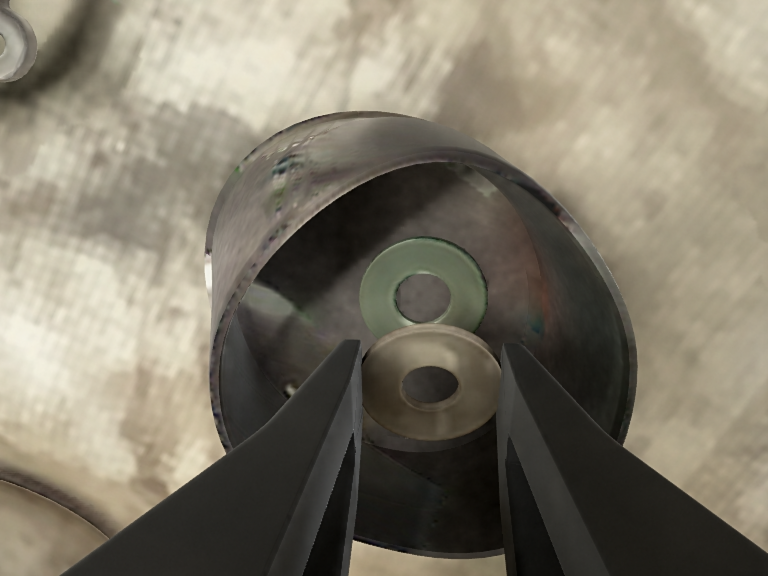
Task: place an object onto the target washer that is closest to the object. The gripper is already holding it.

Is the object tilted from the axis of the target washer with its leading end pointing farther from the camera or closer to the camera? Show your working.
If it were straight, the object would be seen about 29° from end-on
It's seen about 41° from end-on
Its back end leans 41 - 29 = 12° farther from the camera, so its leading end points closer to the camera
Answer: closer
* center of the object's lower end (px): (430, 380)
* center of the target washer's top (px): (423, 299)
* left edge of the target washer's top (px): (358, 303)
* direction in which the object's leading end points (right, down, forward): [0.05, -0.56, 0.83]
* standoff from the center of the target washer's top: 33.3 mm
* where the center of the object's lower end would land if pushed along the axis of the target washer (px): (425, 300)
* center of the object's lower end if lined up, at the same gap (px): (427, 379)
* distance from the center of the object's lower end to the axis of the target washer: 0.5 mm
